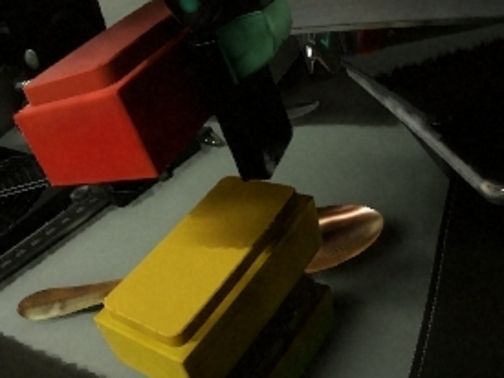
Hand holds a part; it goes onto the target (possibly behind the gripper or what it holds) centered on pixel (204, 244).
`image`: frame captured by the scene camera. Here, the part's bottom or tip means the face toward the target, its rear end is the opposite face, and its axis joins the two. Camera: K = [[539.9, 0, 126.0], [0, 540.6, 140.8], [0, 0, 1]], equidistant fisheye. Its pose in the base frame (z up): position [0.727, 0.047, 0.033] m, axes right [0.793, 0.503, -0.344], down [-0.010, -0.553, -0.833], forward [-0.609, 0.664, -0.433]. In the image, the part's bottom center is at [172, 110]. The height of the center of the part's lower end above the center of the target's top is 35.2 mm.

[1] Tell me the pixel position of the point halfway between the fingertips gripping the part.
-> [203, 171]
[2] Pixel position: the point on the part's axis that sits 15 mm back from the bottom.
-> [147, 56]
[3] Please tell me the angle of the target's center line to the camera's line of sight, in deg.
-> 51
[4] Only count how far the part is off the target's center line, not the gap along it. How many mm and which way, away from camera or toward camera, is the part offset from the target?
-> 10 mm away from the camera.
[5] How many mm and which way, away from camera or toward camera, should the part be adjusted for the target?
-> 10 mm toward the camera.
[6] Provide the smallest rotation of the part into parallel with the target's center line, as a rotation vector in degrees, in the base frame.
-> [2, 7, 0]
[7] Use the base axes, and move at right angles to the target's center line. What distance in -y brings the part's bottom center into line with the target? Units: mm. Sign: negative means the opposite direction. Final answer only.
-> 10
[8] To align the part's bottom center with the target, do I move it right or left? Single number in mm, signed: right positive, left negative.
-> -4
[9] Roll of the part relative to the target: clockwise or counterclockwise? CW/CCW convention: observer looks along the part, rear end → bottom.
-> Counterclockwise
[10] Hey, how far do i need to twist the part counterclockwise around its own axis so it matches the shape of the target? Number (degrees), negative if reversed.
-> -11
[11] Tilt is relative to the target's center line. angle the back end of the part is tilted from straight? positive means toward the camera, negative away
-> -6°
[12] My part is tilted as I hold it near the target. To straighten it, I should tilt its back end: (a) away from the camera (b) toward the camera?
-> b
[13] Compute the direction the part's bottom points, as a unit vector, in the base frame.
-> [0.13, -0.04, -0.99]
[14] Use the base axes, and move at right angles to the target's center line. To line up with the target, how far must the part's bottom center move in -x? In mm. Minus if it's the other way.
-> -3
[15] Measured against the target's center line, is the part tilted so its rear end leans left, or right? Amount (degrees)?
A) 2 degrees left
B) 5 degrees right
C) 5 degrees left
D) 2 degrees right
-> C
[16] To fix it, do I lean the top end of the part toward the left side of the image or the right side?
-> Right side
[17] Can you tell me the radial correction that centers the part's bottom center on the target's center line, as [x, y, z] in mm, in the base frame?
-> [3.0, -10.2, 0.0]
